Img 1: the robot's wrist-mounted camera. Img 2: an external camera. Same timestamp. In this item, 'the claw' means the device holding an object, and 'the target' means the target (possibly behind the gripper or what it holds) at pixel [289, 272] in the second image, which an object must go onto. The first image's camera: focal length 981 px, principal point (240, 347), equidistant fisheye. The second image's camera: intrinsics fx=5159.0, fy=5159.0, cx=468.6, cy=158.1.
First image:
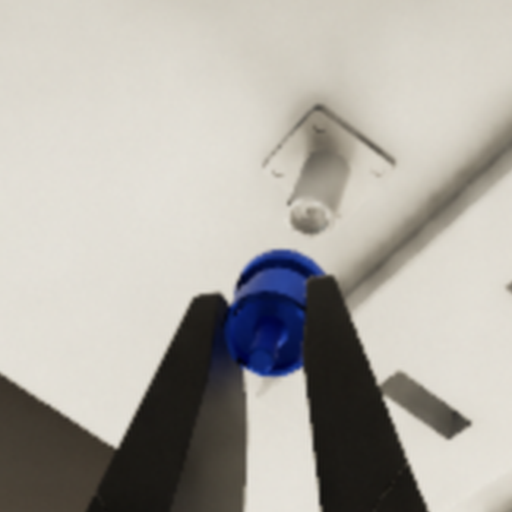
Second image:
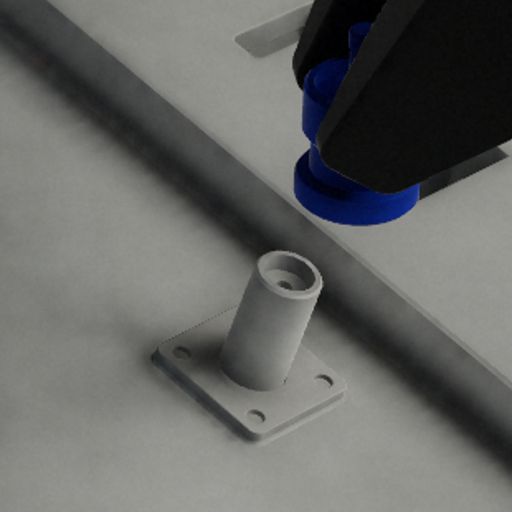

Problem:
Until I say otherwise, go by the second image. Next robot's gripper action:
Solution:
Tilt the object's back end 15.6° right and 3.2° towards the camera, pivoting on its leading end. Move the object 3.8 mm left. Then guide it straight on.

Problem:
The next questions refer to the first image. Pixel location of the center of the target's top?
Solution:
(308, 219)

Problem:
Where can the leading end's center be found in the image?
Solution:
(284, 292)

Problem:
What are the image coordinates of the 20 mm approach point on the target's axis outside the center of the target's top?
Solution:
(279, 297)

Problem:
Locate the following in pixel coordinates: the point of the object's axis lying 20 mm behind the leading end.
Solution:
(262, 353)

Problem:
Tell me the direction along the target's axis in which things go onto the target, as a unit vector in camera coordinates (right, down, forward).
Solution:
[0.27, -0.66, 0.70]

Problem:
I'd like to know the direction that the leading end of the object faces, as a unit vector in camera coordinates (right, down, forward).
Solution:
[0.18, -0.46, 0.87]

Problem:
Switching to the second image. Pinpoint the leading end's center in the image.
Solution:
(356, 194)

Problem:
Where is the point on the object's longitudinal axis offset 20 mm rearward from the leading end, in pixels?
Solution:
(364, 44)

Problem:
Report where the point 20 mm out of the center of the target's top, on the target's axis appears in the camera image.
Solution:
(340, 144)

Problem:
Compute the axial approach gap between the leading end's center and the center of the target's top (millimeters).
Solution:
14.4 mm

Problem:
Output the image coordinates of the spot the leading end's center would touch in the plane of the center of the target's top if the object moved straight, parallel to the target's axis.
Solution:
(319, 285)

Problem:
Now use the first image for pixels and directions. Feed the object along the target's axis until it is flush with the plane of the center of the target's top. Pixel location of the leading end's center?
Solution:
(304, 237)
